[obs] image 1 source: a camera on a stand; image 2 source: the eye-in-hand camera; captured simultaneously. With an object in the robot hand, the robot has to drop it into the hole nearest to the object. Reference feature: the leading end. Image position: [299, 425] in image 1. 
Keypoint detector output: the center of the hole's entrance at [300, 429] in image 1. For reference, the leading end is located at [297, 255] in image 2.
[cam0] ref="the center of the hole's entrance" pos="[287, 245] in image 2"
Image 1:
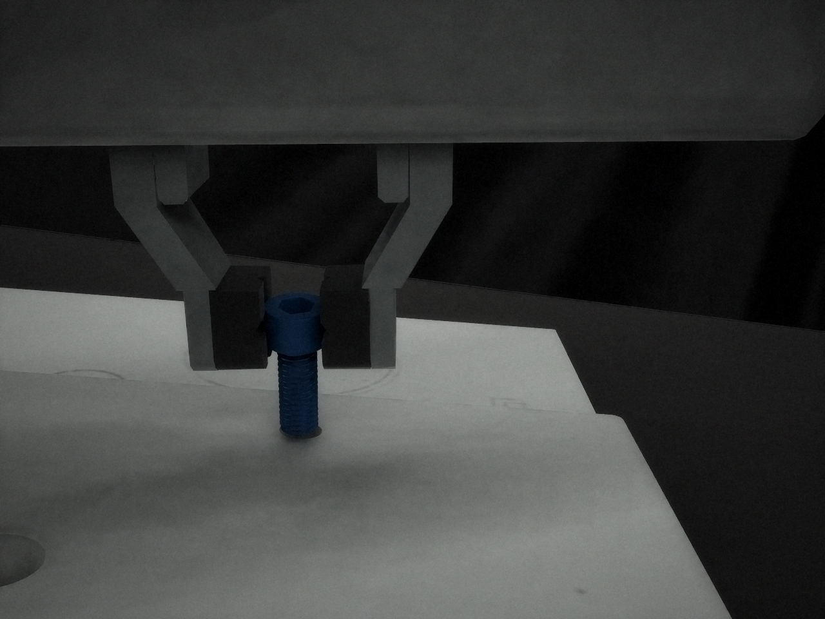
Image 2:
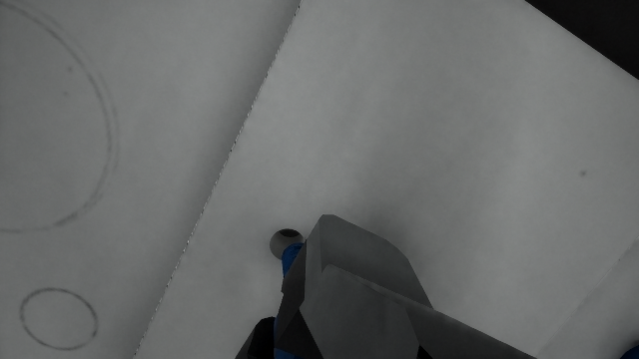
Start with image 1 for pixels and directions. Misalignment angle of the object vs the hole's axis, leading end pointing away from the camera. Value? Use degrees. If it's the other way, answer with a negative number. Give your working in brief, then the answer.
Leading end at [299, 425]
20 mm back along its center line: [296, 342]
If it were straight, that would be at [303, 336]
The difference has a component of 5.0 px toward the camera
At about 1.54 px/mm, that's 5.0 / 1.54 = 3.2 mm
Its rear end leans asin(3.2 / 20) = 9° that way, so its leading end points away from the camera
So: 9
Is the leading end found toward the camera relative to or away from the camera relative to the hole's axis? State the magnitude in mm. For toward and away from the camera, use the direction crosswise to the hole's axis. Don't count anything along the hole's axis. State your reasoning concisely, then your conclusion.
Image 1: leading end at [299, 425], hole at [300, 429]
Image 2: leading end at [297, 255], hole at [287, 245]
Let g be the gap along the axis, d the offset away from image 1's camera, and s the offset to the right in image 1
s ≈ -0.4 mm
In image 1 it looks 0.9 mm out along the axis: 0.92 g + 0.4 d = 0.9
In image 2 it looks 2.9 mm across the axis (right is positive): -0.96 d + 0.26 s = 2.9
Solving: g = 2.3 mm, d = -3.1 mm
So: Toward, 3.1 mm
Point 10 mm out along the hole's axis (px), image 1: [303, 386]
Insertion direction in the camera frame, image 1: [-0.08, 0.96, 0.28]
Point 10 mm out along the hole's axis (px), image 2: [284, 266]
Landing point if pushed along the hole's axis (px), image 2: [298, 251]
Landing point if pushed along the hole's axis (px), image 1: [298, 435]
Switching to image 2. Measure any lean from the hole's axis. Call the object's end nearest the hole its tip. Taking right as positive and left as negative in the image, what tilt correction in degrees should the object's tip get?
8°
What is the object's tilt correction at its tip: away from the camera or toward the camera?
The tip needs 7° away from the camera.
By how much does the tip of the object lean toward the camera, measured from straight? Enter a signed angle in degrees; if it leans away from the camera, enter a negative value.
7°
